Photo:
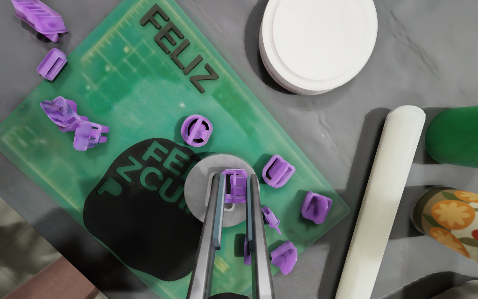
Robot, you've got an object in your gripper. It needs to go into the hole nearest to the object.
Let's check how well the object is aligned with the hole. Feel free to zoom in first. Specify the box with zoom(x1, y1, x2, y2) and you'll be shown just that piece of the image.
zoom(190, 120, 300, 230)
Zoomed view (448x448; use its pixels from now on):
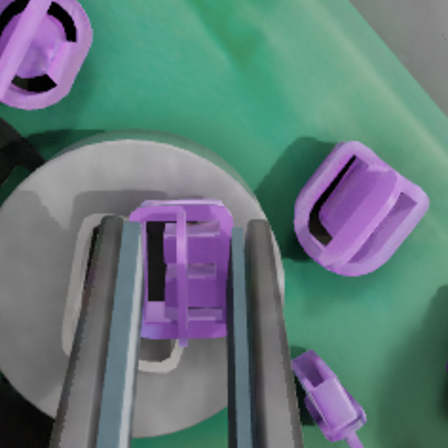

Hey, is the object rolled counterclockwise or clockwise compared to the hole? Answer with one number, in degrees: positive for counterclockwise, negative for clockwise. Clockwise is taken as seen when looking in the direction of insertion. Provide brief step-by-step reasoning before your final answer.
Across its leading end, its midline runs from [141, 254] to [226, 253]
Matched to the hole, that would run from [142, 246] to [225, 261]
So it's rolled about 11° counterclockwise
=> +11

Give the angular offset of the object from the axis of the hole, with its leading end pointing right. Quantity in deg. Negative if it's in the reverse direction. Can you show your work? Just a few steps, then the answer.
Leading end at [183, 253]
20 mm back along its center line: [182, 289]
If it were straight, that would be at [183, 287]
The difference has a component of 1.2 px left
At about 5.38 px/mm, that's 1.2 / 5.38 = 0.2 mm
Its rear end leans asin(0.2 / 20) = 1° that way, so its leading end points right
=> +1

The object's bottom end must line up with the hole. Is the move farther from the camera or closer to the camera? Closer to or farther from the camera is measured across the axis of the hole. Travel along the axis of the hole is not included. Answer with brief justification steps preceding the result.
Leading end at [183, 253], hole at [130, 294]
Gap along the axis ≈ 3.8 mm
Pushed straight in, it lands at [183, 248]
Its miss has a component of 51.5 px closer to the camera
Scale that way ≈ 4.38 px/mm
Offset = 51.5 / 4.38 = 11.8 mm
=> Farther
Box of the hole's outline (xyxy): [67, 220, 194, 365]
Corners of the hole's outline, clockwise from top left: [88, 220], [194, 239], [171, 365], [67, 348]
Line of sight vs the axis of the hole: 22 deg
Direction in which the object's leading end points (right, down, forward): [-0.01, -0.13, 0.99]
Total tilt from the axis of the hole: 1 deg
